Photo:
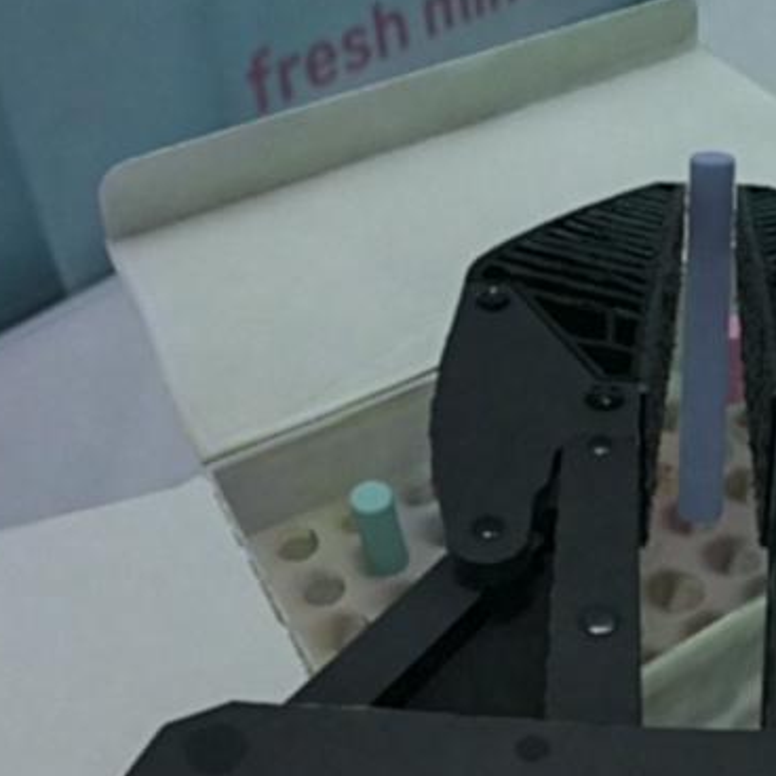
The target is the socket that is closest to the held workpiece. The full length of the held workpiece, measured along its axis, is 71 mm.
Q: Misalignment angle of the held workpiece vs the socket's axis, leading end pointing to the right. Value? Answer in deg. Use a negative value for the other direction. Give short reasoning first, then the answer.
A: Leading end at (699, 511)
50 mm back along its center line: (708, 270)
If it were straight, that would be at (704, 313)
The difference has a component of 3.4 px to the right
At about 5.94 px/mm, that's 3.4 / 5.94 = 0.6 mm
Its top leans asin(0.6 / 50) = 1° that way, so its leading end points to the left
Answer: -1
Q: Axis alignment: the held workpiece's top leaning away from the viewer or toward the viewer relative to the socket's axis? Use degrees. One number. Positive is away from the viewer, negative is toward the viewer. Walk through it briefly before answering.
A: Leading end at (699, 511)
50 mm back along its center line: (708, 270)
If it were straight, that would be at (704, 313)
The difference has a component of 54.0 px away from the viewer
At about 3.68 px/mm, that's 54.0 / 3.68 = 14.7 mm
Its top leans asin(14.7 / 50) = 17° that way, so its leading end points toward the viewer
Answer: 17
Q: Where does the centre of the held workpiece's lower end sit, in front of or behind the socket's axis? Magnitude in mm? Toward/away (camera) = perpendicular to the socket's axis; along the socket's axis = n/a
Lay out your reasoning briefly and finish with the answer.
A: Leading end at (699, 511), socket at (698, 517)
Gap along the axis ≈ 2.4 mm
Pushed straight in, it lands at (699, 519)
Its miss has a component of 1.9 px toward the viewer
Scale that way ≈ 3.9 px/mm
Offset = 1.9 / 3.9 = 0.5 mm
Answer: In front, 0.5 mm
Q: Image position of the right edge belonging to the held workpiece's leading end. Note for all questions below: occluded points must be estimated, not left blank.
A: (722, 512)
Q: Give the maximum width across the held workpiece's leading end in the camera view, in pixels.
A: 45 px
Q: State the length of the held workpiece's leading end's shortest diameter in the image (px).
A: 23 px
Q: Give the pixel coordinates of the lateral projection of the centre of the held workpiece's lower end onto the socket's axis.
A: (698, 509)
